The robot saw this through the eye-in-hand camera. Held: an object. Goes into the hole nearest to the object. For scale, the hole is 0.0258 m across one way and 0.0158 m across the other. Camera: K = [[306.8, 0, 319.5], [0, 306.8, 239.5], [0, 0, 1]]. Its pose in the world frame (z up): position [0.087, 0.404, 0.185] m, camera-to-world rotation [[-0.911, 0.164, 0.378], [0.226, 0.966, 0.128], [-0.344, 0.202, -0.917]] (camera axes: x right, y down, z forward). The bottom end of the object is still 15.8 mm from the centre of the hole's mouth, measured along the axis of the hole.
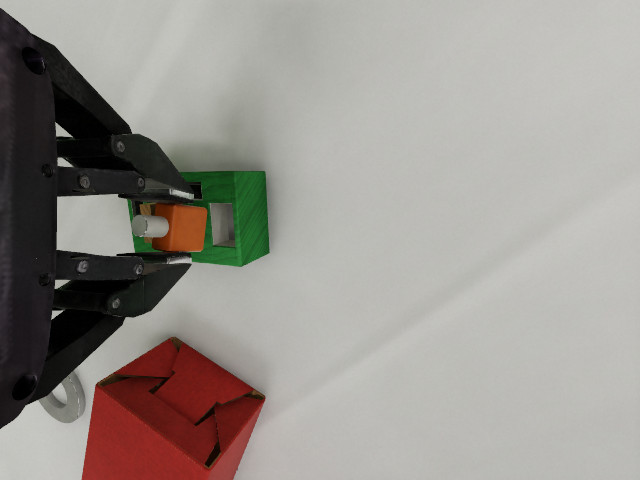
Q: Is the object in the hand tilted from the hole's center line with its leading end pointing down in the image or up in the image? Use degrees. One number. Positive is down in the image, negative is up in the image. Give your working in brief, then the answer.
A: Leading end at (197, 228)
30 mm back along its center line: (150, 226)
If it were straight, that would be at (151, 239)
The difference has a component of 13.1 px up in the image
At about 2.19 px/mm, that's 13.1 / 2.19 = 6.0 mm
Its tail end leans asin(6.0 / 30) = 12° that way, so its leading end points down in the image
Answer: 12
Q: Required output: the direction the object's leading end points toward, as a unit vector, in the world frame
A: [0.03, 0.20, -0.98]
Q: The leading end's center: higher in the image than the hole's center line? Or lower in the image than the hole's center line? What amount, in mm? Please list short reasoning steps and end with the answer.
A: Leading end at (197, 228), hole at (221, 225)
Gap along the axis ≈ 15.8 mm
Pushed straight in, it lands at (216, 224)
Its miss has a component of 2.1 px up in the image
Scale that way ≈ 1.68 px/mm
Offset = 2.1 / 1.68 = 1.2 mm
Answer: Higher, 1.2 mm
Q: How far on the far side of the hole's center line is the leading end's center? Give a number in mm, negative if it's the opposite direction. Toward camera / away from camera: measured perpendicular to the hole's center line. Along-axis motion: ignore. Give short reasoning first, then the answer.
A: Leading end at (197, 228), hole at (221, 225)
Gap along the axis ≈ 15.8 mm
Pushed straight in, it lands at (216, 224)
Its miss has a component of 4.8 px farther from the camera
Scale that way ≈ 1.35 px/mm
Offset = 4.8 / 1.35 = 3.6 mm
Answer: 3.6
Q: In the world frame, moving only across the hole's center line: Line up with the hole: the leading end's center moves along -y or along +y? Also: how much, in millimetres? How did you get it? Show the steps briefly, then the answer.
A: Move down in the image ≈ 1.3 mm, along [-0.01, 1.00, 0.00]
Move farther from the camera ≈ -3.6 mm, along [1.00, 0.01, 0.00]
y: 1.3 × 1.0 + -3.6 × 0.01 = 1.3 mm
Answer: +y, 1.3 mm
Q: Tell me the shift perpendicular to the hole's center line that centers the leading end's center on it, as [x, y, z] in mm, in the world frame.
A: [-3.6, 1.2, 0.0]
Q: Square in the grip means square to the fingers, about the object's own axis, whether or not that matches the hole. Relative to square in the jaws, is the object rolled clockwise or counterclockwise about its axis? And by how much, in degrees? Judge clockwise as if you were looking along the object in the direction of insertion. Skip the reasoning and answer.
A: Clockwise, 6°
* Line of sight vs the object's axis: 43°
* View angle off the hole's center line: 39°
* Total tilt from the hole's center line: 12°
